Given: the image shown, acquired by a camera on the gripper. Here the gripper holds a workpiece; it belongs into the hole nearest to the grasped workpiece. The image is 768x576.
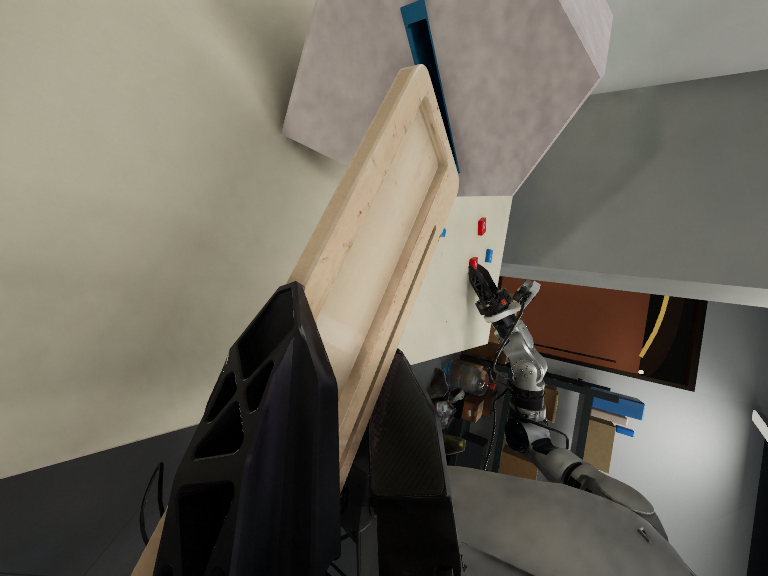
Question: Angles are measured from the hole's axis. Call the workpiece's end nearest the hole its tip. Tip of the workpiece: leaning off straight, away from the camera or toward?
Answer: Toward
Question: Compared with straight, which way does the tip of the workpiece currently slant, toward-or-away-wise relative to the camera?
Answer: Toward the camera
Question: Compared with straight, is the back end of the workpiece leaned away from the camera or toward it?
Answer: Away from the camera
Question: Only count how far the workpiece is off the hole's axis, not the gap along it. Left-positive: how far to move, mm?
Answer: 6.2 mm
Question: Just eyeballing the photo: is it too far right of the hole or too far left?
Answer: It's too far right.
